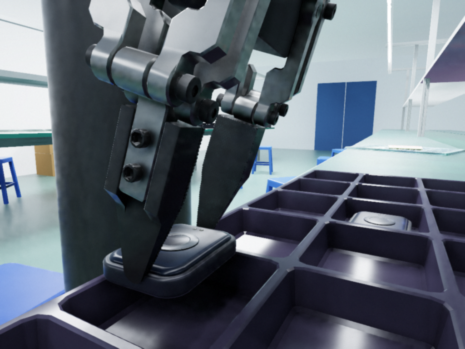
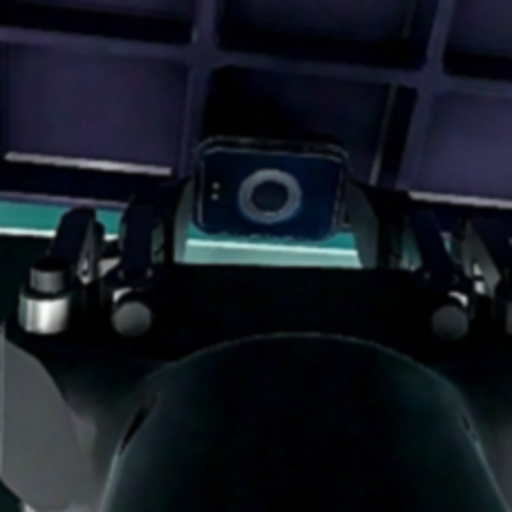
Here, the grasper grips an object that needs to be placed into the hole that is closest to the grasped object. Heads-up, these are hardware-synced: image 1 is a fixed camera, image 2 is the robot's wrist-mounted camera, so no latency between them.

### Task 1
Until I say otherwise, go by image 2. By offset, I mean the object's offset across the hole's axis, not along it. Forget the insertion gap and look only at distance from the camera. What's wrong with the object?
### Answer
Too far from the camera.
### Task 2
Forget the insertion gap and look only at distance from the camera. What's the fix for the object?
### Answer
Move it toward the camera.
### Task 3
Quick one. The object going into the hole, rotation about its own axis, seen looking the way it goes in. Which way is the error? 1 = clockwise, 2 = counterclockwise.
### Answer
2
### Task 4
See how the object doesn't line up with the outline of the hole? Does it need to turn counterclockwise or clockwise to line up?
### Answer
clockwise
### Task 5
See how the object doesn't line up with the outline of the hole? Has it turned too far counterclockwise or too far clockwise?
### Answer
counterclockwise
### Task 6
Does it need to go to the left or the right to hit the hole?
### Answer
right
